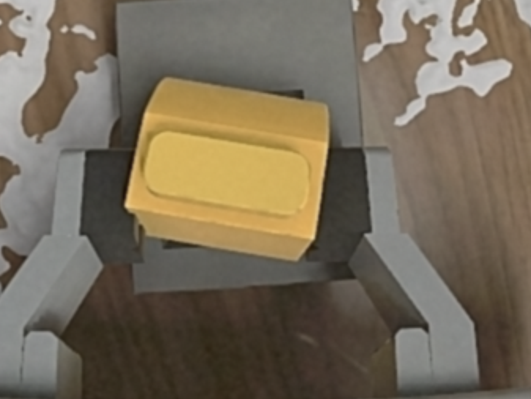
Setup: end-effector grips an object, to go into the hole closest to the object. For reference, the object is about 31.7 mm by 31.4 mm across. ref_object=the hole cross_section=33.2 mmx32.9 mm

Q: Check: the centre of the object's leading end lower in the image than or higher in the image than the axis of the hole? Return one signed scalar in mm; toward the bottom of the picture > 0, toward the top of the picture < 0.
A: +0.9
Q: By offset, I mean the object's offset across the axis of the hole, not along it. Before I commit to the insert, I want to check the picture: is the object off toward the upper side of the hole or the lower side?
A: It's off toward the lower side in the picture.
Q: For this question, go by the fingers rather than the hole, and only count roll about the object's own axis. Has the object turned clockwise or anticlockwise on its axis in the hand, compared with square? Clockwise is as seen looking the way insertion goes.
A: clockwise
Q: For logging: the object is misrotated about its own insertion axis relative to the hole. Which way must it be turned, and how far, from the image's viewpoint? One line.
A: counterclockwise 13.6 degrees
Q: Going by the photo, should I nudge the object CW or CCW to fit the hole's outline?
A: Nudge it 13.6° CCW.
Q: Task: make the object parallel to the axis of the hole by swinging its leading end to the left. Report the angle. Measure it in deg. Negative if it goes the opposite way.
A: -0.4
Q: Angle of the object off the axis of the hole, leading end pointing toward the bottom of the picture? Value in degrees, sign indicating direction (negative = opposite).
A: +15.2
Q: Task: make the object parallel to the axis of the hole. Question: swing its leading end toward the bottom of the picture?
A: no
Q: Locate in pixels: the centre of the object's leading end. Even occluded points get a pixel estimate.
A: (232, 174)
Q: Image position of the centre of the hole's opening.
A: (232, 169)
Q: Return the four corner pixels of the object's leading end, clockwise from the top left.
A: (172, 91), (318, 115), (297, 261), (142, 234)
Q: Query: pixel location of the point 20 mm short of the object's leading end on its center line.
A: (234, 147)
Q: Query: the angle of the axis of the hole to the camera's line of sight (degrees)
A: 0.8°
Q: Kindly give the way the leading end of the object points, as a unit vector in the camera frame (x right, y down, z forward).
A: [-0.03, 0.28, 0.96]
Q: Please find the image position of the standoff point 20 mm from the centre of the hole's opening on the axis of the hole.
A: (233, 170)
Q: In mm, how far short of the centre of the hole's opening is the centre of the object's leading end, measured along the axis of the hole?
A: Hard to tell from nearly end-on: probably 1 to 17 mm. A side view would help.
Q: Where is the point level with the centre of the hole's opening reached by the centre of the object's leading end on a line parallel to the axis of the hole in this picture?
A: (232, 173)
